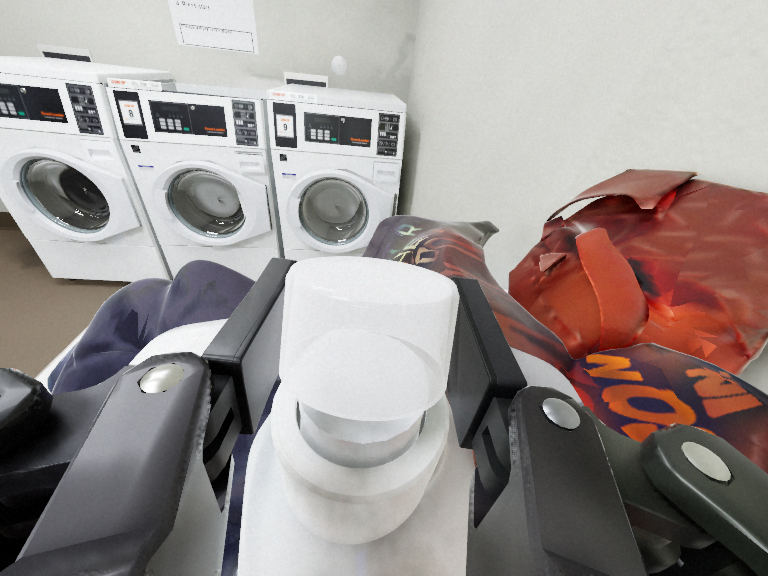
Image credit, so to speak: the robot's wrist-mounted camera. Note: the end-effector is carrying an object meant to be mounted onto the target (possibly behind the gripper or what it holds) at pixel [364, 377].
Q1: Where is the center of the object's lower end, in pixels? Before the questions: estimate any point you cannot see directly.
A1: (365, 363)

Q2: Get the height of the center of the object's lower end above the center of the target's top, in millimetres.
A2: 10.4

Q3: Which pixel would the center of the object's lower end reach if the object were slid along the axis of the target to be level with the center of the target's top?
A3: (363, 386)

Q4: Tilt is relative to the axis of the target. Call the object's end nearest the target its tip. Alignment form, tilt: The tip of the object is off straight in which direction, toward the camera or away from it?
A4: The tip is off straight by 20.9° toward the camera.

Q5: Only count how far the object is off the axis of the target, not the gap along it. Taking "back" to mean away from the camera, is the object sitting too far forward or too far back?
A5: too far forward

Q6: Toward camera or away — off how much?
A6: 3.1 mm toward the camera.

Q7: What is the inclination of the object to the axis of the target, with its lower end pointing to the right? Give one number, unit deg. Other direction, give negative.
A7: -1.2

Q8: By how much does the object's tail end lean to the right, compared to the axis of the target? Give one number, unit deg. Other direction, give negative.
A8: 1.2
